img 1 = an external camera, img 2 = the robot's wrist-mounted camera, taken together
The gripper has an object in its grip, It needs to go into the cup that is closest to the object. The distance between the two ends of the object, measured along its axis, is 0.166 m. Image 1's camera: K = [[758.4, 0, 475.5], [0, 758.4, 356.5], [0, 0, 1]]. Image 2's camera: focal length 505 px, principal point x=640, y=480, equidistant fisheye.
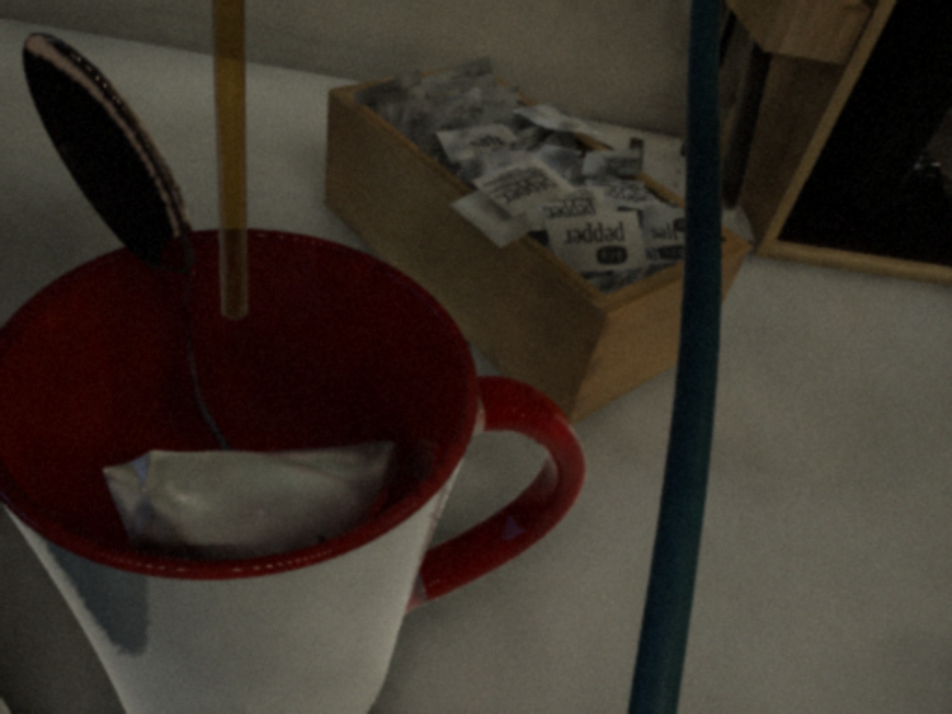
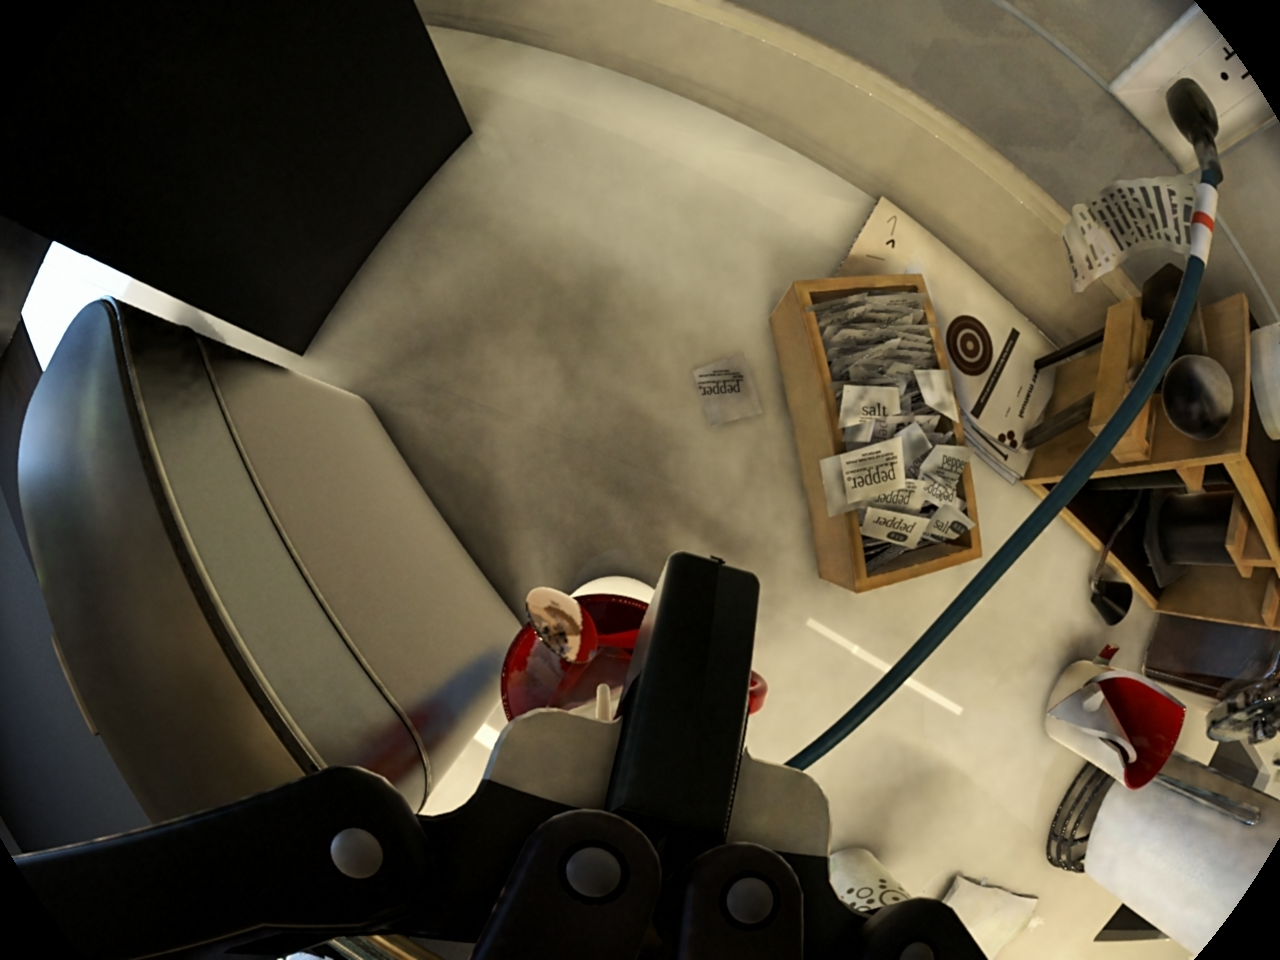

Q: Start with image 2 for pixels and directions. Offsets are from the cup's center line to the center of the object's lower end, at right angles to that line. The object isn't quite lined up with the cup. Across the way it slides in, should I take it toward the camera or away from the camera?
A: away
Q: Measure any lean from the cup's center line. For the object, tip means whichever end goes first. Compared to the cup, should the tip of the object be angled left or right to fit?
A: Right.
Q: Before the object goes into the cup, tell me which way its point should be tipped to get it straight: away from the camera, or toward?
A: Toward
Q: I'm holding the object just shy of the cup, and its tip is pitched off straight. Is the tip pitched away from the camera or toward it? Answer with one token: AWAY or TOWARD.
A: AWAY
